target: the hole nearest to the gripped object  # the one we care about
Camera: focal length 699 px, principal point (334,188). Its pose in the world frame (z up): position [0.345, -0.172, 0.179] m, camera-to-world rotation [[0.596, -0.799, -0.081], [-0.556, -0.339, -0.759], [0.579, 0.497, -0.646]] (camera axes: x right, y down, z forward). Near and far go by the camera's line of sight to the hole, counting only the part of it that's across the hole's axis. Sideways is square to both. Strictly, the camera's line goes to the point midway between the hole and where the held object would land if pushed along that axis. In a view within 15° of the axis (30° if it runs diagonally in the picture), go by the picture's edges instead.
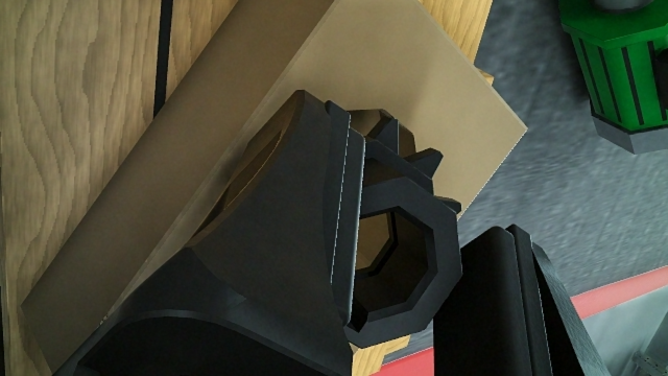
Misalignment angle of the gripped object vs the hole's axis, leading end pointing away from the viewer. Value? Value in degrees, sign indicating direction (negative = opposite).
27
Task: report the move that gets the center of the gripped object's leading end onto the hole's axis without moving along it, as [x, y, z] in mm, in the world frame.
[-1.1, -11.6, 0.0]
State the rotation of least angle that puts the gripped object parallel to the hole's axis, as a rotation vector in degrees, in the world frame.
[27, -4, 0]
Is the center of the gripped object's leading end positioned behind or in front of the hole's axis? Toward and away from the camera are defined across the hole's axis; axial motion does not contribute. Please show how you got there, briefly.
Leading end at (345,229), hole at (330,213)
Gap along the axis ≈ 16.2 mm
Pushed straight in, it lands at (308,195)
Its miss has a component of 28.2 px toward the viewer
Scale that way ≈ 2.42 px/mm
Offset = 28.2 / 2.42 = 11.7 mm
Answer: In front
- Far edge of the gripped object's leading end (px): (420,298)
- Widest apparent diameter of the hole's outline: 232 px
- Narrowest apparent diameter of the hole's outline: 146 px
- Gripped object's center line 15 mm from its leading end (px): (365,248)
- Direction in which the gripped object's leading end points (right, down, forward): [-0.30, -0.23, 0.93]
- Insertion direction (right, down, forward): [-0.58, -0.50, 0.65]
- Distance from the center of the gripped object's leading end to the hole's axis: 11.7 mm
